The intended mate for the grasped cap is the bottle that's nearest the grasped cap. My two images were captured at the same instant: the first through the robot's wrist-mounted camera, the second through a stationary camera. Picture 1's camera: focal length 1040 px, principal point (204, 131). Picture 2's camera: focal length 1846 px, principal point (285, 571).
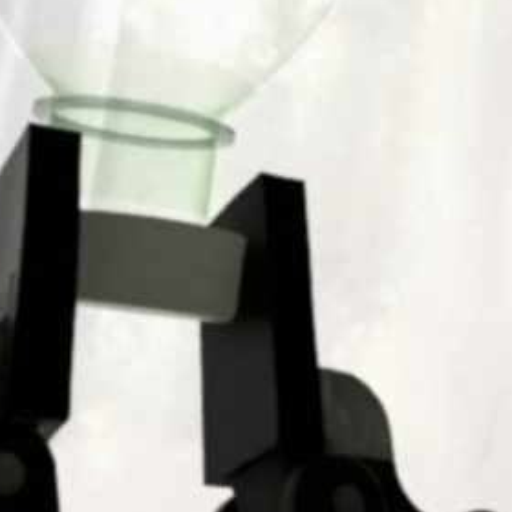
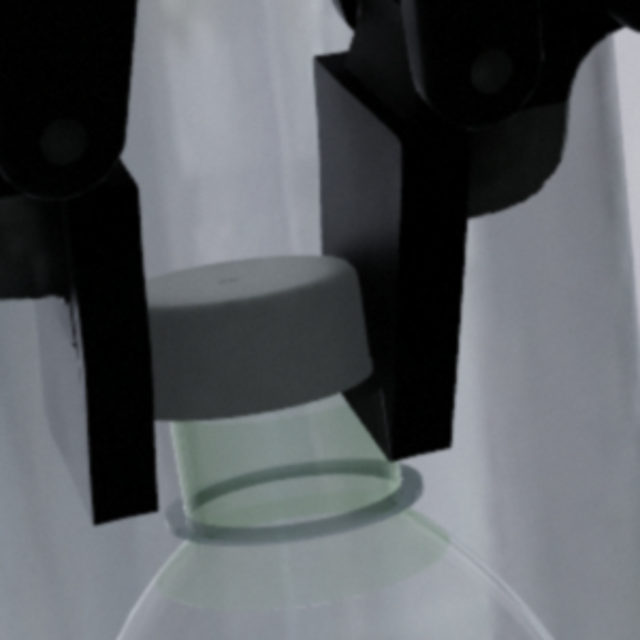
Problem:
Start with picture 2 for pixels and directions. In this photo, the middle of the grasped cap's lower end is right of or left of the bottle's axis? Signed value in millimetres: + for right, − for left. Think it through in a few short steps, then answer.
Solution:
Leading end at (244, 384), bottle at (292, 492)
Gap along the axis ≈ 12.9 mm
Pushed straight on, it lands at (261, 500)
Its miss has a component of 31.5 px left
Scale that way ≈ 9.22 px/mm
Offset = 31.5 / 9.22 = 3.4 mm
Answer: -3.4
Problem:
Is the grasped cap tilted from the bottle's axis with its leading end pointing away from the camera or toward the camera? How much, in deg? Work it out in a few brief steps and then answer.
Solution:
Leading end at (244, 384)
10 mm back along its center line: (230, 291)
If it were straight, that would be at (230, 291)
The difference has a component of 0.3 px toward the camera
At about 1.48 px/mm, that's 0.3 / 1.48 = 0.2 mm
Its rear end leans asin(0.2 / 10) = 1° that way, so its leading end points away from the camera
Answer: Away, 1°
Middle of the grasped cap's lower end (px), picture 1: (145, 227)
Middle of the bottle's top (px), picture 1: (133, 130)
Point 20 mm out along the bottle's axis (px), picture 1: (110, 275)
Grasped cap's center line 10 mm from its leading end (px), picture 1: (135, 301)
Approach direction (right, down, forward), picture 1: [0.14, -0.97, 0.19]
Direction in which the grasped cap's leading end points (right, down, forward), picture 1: [0.12, -0.97, 0.21]
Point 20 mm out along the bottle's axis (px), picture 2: (266, 311)
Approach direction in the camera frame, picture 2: [0.14, 0.94, 0.30]
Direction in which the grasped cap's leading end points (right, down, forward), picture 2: [0.14, 0.94, 0.32]
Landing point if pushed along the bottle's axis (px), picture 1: (159, 135)
